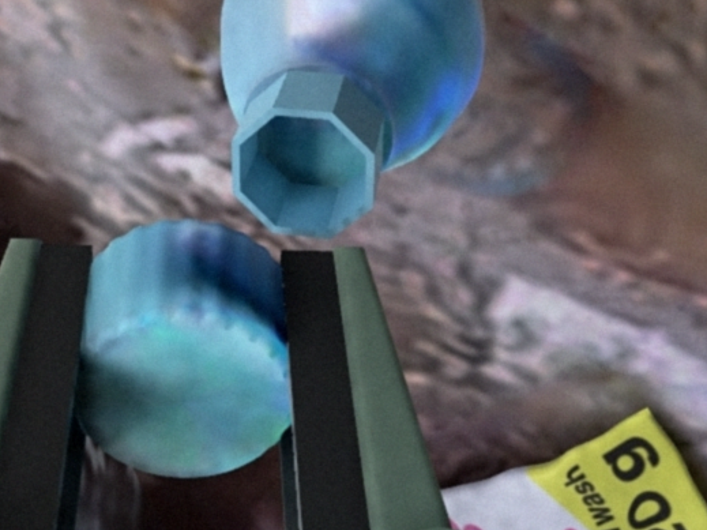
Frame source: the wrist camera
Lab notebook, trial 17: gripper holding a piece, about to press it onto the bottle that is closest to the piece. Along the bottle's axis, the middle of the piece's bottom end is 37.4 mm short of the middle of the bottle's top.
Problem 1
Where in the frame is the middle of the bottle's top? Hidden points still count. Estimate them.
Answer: (302, 174)
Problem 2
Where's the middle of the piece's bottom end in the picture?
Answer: (186, 302)
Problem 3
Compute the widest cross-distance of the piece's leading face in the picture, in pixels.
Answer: 215
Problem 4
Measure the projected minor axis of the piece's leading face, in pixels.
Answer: 164
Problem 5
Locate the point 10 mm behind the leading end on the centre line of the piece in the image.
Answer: (184, 351)
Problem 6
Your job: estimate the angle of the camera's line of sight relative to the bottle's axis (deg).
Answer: 30
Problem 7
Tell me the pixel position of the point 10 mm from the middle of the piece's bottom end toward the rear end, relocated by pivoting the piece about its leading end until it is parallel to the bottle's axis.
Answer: (168, 343)
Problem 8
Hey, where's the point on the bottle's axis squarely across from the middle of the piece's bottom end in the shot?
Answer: (260, 297)
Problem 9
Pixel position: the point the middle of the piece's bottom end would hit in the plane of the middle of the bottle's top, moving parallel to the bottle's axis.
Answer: (238, 181)
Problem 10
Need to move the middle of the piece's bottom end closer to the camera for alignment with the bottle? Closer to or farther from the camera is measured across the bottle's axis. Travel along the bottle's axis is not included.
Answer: Yes
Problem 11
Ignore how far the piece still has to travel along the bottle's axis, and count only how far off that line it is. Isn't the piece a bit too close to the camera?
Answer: No
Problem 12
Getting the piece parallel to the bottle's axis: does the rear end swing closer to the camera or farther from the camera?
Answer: Closer
